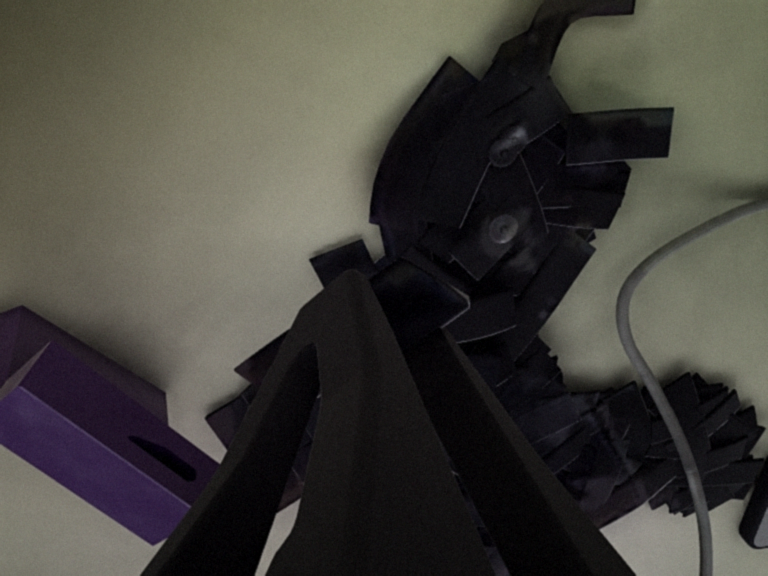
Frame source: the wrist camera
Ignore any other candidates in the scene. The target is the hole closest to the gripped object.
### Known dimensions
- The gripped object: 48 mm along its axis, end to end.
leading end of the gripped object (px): [264, 391]
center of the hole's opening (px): [163, 454]
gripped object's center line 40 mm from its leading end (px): [410, 304]
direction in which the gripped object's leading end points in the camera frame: [-0.70, 0.44, 0.56]
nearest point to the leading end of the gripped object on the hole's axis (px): [254, 395]
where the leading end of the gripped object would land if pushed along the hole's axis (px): [173, 450]
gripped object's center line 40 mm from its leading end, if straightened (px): [412, 294]
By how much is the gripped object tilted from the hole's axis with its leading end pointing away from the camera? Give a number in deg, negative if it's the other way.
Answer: 3
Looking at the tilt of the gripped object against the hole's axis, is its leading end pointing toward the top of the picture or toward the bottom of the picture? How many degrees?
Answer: up, 2 degrees
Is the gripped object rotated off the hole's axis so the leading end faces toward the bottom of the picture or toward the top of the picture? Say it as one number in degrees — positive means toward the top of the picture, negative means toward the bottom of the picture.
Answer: 2
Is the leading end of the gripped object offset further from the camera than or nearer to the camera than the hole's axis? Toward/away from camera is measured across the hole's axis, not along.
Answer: further
